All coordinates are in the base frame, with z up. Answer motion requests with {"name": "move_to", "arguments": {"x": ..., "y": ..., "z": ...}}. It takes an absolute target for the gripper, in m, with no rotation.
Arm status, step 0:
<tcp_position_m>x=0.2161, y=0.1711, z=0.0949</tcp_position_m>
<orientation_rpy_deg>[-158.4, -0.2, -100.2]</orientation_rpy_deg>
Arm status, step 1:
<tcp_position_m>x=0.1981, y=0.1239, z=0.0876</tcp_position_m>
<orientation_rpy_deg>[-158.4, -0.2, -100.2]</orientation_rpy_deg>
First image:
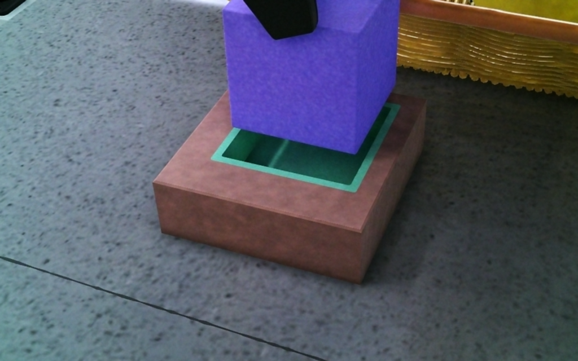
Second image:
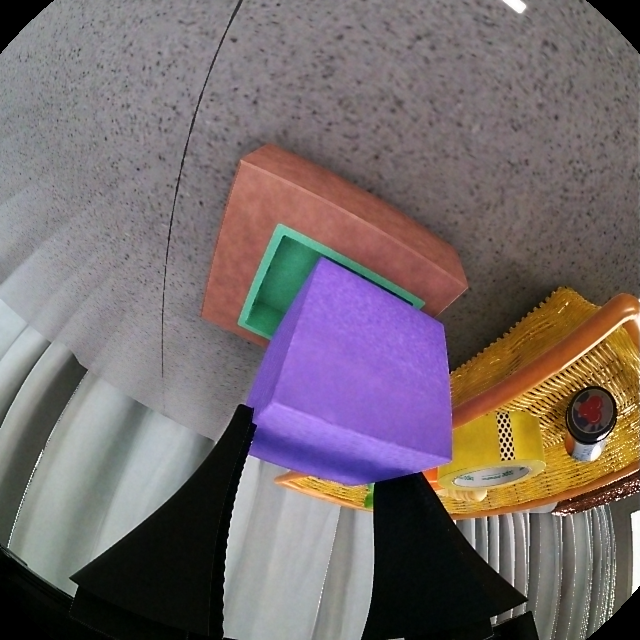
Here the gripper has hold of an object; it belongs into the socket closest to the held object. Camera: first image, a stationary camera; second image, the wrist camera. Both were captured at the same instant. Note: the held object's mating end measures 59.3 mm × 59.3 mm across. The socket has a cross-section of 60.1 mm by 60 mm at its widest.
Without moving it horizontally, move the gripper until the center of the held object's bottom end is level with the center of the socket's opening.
{"name": "move_to", "arguments": {"x": 0.1981, "y": 0.1239, "z": 0.0840}}

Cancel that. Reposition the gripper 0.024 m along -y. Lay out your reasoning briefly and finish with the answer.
Now at x=0.1981, y=0.1239, z=0.0876
Move by x=0.0000, y=-0.0240, z=0.0000
x: 0.1981 + 0.0000 = 0.1981
y: 0.1239 - 0.0240 = 0.0999
z: 0.0876 + 0.0000 = 0.0876
Answer: {"name": "move_to", "arguments": {"x": 0.1981, "y": 0.0999, "z": 0.0876}}

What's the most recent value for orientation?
[-158.4, -0.2, -100.2]
